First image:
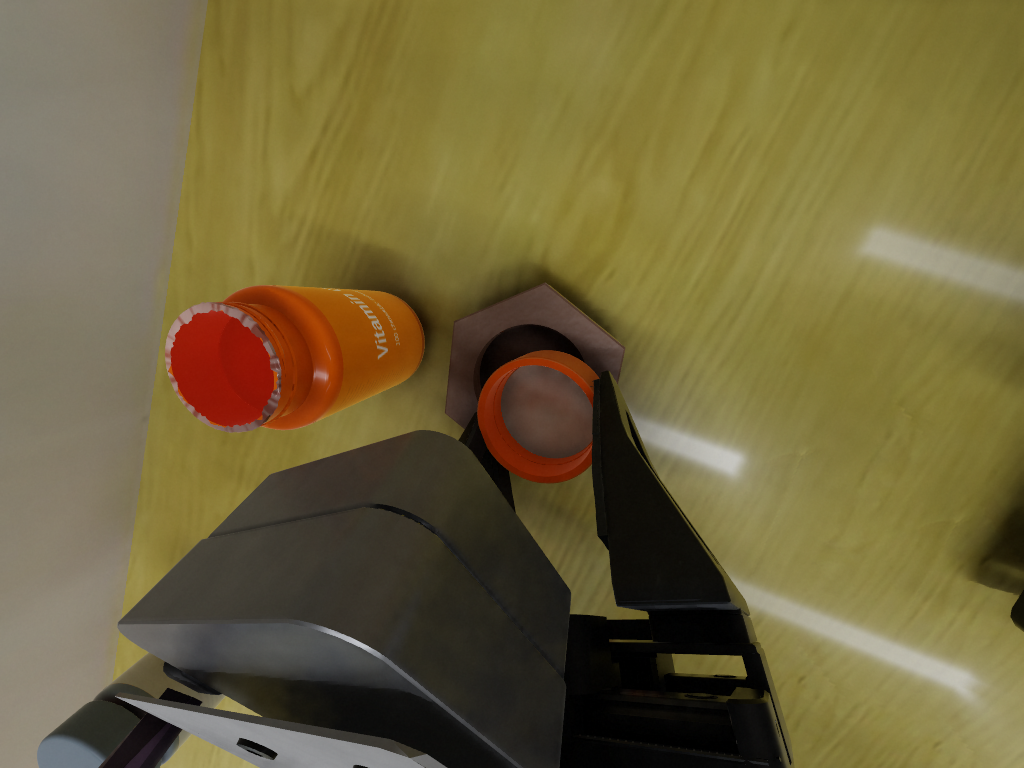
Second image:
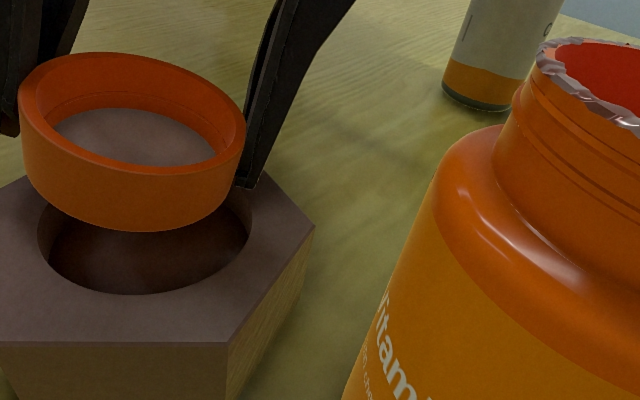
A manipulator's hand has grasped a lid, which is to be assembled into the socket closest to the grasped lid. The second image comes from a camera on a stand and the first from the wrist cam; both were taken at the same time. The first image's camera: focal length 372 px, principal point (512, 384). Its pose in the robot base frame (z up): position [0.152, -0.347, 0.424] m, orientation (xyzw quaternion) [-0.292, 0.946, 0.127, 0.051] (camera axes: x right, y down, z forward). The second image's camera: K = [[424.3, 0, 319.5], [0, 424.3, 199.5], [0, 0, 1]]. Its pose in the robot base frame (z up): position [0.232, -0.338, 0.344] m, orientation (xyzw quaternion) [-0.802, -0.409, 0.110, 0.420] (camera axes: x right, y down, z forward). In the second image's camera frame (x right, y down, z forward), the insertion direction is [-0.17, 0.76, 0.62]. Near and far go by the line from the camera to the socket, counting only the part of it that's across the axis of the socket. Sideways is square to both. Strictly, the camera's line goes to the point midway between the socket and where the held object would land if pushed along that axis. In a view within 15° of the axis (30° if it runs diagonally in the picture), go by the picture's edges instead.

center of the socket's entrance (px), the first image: (529, 382)
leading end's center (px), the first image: (550, 408)
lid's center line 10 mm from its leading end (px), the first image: (543, 415)
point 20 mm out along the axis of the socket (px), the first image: (522, 393)
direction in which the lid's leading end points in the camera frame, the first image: [0.37, -0.24, 0.90]
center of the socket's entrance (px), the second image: (152, 215)
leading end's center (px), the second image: (137, 164)
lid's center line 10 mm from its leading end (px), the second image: (141, 134)
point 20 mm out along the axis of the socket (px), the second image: (146, 149)
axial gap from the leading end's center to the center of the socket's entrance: 6.8 mm
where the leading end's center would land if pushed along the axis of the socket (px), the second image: (139, 184)
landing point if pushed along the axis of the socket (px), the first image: (551, 403)
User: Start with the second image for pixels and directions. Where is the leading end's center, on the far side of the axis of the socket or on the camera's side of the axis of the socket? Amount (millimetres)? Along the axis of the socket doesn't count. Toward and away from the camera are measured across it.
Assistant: 13.2 mm to the far side
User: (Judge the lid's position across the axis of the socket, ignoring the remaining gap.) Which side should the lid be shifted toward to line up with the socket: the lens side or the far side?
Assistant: the lens side
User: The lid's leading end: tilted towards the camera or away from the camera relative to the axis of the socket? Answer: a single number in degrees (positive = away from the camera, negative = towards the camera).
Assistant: 5.4
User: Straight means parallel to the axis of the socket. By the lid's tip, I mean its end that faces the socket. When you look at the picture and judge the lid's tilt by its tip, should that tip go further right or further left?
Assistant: The tip should go further right.
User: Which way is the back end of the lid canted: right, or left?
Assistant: It's canted right.
